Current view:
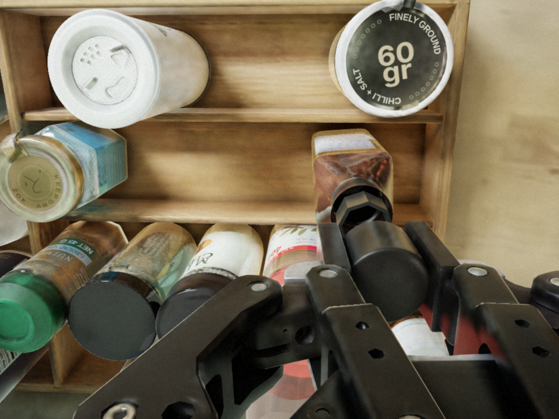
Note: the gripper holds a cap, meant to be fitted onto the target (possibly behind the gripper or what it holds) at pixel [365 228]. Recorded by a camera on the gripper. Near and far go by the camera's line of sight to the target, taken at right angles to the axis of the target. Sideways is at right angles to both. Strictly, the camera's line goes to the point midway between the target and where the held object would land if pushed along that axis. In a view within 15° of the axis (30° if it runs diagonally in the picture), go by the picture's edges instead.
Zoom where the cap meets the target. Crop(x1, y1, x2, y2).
crop(310, 170, 440, 300)
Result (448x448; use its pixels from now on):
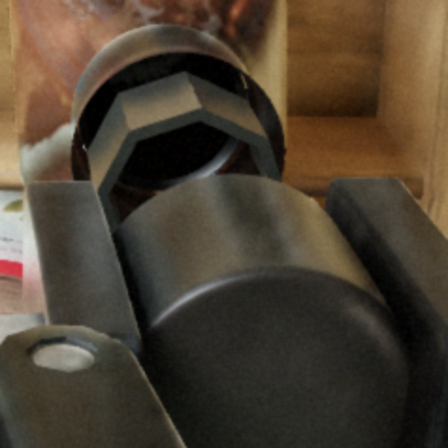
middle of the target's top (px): [191, 201]
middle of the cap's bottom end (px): [221, 292]
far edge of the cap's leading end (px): [257, 396]
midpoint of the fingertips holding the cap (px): [203, 268]
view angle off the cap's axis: 32 degrees
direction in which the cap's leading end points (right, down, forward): [-0.01, -0.40, 0.92]
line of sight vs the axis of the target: 21 degrees
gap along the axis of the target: 22.1 mm
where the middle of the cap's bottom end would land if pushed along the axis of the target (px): [194, 216]
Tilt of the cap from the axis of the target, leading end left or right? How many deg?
left, 1 degree
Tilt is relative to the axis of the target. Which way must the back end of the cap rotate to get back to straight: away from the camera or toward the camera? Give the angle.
Toward the camera, 8°
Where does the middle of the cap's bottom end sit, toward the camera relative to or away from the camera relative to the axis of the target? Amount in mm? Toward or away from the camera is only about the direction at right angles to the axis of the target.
away, 1.9 mm
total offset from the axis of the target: 1.9 mm
